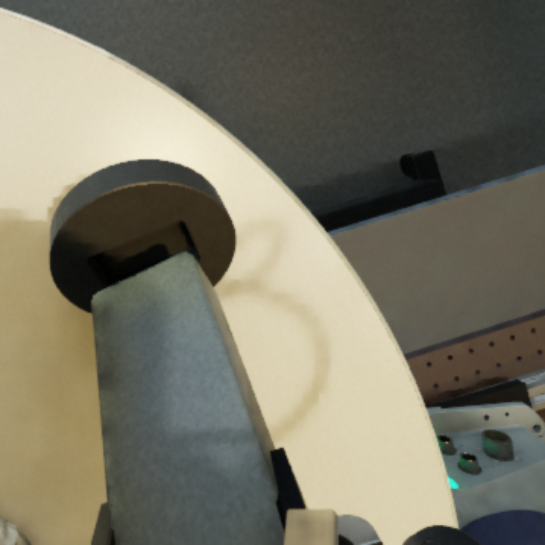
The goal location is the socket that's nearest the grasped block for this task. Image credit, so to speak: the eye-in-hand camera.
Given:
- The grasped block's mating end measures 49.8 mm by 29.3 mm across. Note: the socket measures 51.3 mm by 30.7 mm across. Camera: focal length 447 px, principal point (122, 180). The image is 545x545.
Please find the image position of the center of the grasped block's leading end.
(153, 289)
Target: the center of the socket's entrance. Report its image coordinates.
(144, 259)
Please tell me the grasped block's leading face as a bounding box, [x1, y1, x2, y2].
[93, 248, 210, 325]
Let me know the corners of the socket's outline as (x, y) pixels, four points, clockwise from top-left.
(84, 259), (183, 219), (201, 260), (110, 295)
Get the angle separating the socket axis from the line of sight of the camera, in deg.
46
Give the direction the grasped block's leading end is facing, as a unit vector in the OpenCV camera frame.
[-0.12, -0.56, 0.82]
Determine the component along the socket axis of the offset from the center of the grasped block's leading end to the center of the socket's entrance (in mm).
22.5
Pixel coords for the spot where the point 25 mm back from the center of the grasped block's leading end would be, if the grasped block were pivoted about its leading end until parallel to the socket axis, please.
(164, 335)
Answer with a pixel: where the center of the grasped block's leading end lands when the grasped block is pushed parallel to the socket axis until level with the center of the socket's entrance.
(144, 254)
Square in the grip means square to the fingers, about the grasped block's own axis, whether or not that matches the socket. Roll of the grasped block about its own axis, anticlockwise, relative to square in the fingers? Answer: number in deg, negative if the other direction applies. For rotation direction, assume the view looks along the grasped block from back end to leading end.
6
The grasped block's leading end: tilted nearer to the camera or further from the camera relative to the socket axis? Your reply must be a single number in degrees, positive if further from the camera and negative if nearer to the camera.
1
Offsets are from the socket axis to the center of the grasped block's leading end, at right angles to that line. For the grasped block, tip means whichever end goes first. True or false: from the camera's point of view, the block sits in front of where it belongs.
True
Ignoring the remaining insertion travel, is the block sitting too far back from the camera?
No.
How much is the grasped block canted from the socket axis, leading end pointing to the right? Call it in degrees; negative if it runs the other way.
1
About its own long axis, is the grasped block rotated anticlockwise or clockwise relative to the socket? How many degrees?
5° anticlockwise
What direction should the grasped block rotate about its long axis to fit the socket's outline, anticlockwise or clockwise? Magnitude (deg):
5° clockwise
